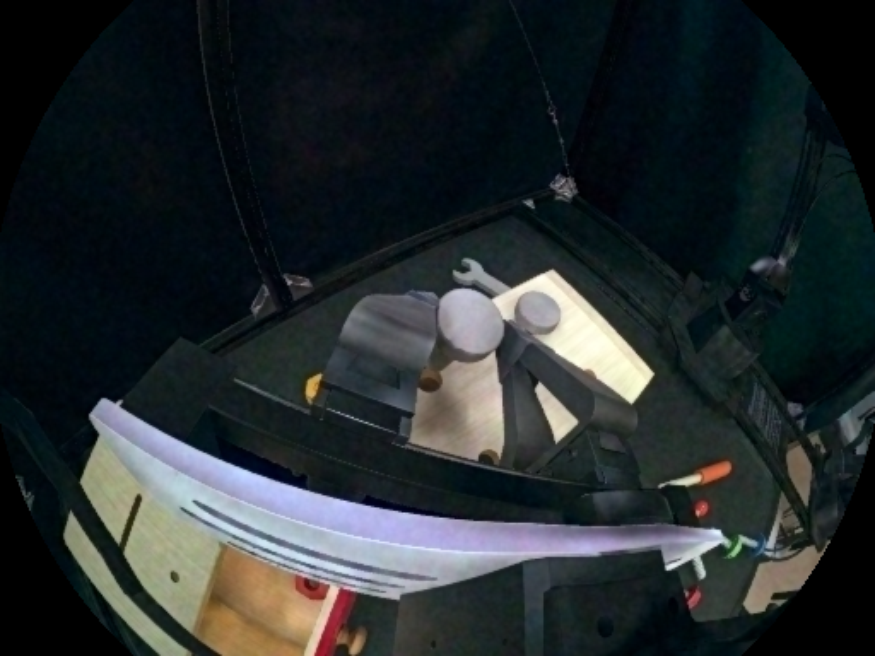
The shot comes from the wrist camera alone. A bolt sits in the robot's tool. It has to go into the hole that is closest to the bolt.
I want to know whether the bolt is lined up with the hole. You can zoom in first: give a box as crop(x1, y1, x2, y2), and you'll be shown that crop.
crop(320, 250, 500, 430)
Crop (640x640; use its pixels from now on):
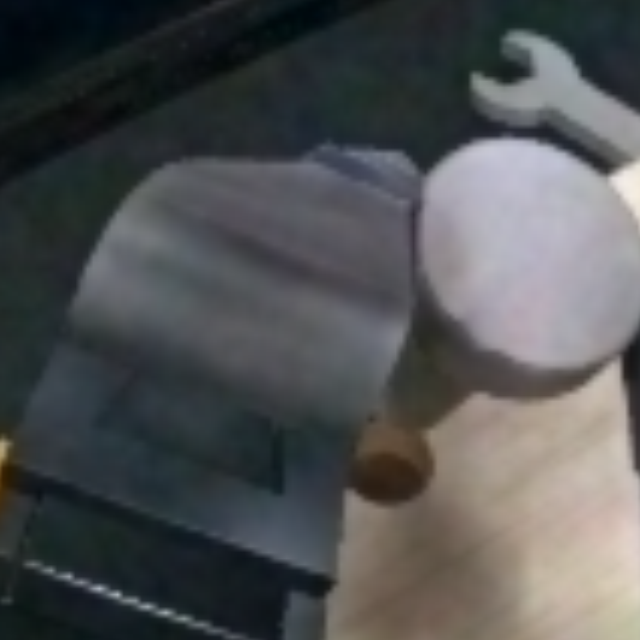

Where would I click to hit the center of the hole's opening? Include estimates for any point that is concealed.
(386, 462)

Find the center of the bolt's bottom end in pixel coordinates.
(409, 393)

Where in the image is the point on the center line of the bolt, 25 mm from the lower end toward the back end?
(459, 337)

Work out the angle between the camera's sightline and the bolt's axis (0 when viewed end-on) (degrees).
26

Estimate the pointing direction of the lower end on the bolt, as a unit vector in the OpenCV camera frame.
[-0.30, 0.42, 0.85]

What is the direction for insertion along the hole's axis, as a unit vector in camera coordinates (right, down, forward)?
[-0.11, 0.58, 0.81]

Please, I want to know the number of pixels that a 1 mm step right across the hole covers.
5.9

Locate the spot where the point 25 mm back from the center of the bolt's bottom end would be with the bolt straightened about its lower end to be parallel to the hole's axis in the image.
(425, 311)

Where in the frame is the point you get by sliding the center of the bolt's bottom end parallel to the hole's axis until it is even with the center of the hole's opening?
(405, 410)

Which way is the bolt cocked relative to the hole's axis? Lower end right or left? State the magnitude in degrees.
13 deg left

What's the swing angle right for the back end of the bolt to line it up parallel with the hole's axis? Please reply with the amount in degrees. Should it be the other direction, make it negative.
-13

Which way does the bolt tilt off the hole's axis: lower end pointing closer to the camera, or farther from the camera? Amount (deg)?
7 deg farther

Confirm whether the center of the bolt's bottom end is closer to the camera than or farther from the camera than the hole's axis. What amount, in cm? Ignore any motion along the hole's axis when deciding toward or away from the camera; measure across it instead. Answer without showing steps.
1.04 cm farther
